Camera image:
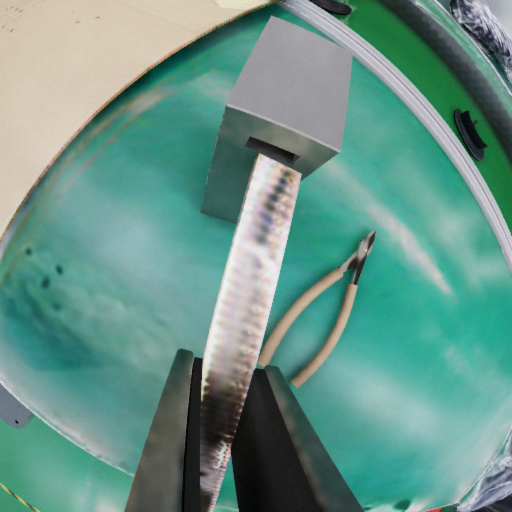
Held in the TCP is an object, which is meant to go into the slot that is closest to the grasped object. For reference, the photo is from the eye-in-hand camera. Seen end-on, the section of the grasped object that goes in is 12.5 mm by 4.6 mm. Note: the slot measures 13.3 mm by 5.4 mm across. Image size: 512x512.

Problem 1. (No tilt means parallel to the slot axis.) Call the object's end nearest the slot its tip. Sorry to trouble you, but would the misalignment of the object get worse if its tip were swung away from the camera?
No

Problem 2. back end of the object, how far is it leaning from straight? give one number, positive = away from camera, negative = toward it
+4.5°

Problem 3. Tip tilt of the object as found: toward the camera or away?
As found, the tip is tilted 4.5° toward the camera.

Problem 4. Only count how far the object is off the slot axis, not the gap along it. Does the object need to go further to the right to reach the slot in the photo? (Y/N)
N

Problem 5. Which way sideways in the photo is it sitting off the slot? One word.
right

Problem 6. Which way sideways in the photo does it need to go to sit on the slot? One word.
left

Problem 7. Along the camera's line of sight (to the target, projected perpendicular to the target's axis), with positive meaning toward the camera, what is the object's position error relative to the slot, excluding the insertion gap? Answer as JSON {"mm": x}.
{"mm": -3.2}
